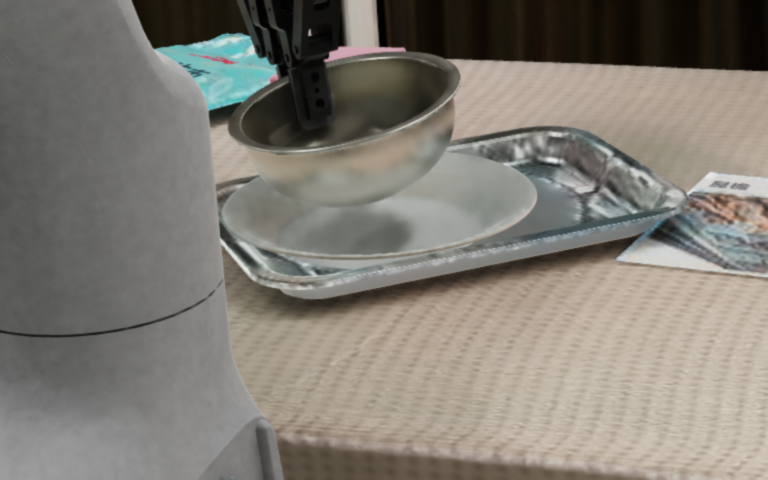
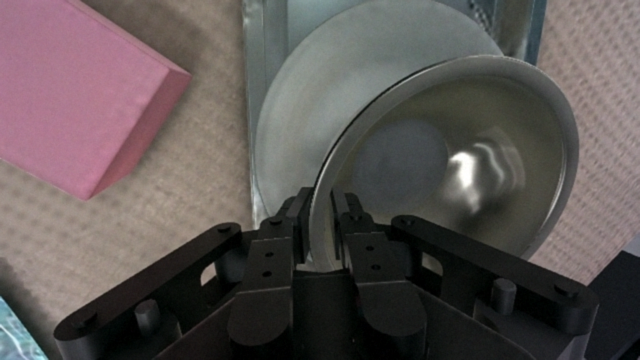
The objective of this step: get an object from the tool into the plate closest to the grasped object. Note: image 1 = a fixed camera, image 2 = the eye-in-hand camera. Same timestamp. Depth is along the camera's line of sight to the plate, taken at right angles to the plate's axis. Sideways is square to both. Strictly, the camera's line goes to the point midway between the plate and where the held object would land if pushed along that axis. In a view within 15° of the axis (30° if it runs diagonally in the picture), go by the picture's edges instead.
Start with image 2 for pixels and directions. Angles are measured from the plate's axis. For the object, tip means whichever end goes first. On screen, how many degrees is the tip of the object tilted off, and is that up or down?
8.2°, up
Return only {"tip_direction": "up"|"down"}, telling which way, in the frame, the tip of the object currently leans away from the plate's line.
{"tip_direction": "up"}
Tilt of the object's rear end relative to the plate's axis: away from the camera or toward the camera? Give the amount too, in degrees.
5.2° away
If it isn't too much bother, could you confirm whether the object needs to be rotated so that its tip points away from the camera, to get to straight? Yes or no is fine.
Yes
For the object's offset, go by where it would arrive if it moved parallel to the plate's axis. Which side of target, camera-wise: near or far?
Near.
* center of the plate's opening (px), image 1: (377, 200)
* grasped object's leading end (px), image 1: (364, 182)
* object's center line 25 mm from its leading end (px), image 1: (354, 143)
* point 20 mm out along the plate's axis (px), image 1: (375, 167)
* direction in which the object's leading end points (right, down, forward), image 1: [0.22, 0.89, 0.41]
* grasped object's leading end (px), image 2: (400, 168)
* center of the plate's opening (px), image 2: (400, 155)
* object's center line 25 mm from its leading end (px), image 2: (420, 186)
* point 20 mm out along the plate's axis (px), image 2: (415, 162)
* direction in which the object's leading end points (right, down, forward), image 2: [-0.22, -0.41, 0.88]
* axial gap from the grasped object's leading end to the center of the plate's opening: 10 mm
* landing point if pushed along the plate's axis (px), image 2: (392, 165)
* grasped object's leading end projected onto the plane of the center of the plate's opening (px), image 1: (365, 199)
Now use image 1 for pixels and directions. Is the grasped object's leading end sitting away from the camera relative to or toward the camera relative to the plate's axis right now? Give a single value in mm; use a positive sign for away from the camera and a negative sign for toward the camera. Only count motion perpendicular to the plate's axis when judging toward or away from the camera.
+2
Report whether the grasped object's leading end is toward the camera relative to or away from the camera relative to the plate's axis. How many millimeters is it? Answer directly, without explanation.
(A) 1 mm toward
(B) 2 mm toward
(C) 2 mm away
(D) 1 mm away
C
